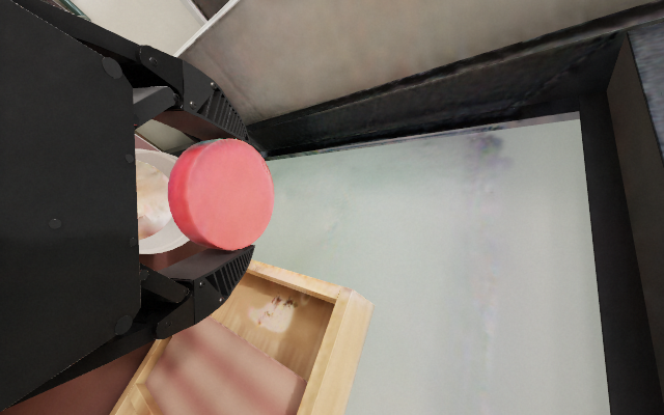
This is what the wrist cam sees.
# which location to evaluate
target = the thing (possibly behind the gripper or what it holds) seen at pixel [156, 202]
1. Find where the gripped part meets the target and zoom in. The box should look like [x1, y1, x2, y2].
[0, 0, 380, 380]
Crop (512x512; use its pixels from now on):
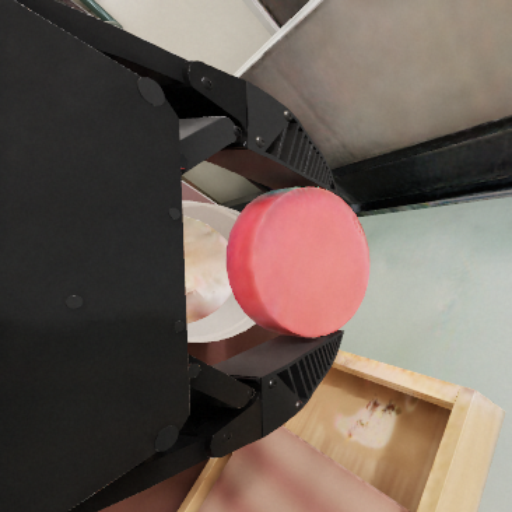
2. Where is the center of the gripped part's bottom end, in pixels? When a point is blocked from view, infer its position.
(300, 262)
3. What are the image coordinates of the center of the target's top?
(211, 273)
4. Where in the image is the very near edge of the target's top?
(110, 271)
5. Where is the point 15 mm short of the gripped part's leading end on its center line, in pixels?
(323, 262)
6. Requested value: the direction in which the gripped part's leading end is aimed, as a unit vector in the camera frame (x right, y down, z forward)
[-0.91, -0.02, 0.41]
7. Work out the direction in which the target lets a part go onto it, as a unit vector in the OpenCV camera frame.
[-0.79, -0.04, 0.61]
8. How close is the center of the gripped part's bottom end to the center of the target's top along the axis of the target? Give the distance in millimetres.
20.5 mm
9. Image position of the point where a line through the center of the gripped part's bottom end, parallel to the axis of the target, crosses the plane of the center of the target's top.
(281, 262)
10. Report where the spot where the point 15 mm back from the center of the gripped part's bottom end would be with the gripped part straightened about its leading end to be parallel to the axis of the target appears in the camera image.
(316, 262)
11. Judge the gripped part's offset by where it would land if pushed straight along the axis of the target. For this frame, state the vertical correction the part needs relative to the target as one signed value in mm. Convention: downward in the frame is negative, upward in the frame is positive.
-6.5 mm
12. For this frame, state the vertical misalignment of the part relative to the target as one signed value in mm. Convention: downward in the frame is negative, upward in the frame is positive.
+6.5 mm
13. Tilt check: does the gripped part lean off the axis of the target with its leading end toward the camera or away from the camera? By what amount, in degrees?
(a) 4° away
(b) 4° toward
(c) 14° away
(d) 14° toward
d
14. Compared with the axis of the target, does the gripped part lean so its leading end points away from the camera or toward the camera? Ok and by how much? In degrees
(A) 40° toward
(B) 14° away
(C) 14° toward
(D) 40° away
C
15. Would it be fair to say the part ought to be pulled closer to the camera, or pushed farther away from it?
pulled
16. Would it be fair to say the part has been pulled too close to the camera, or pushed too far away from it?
pushed
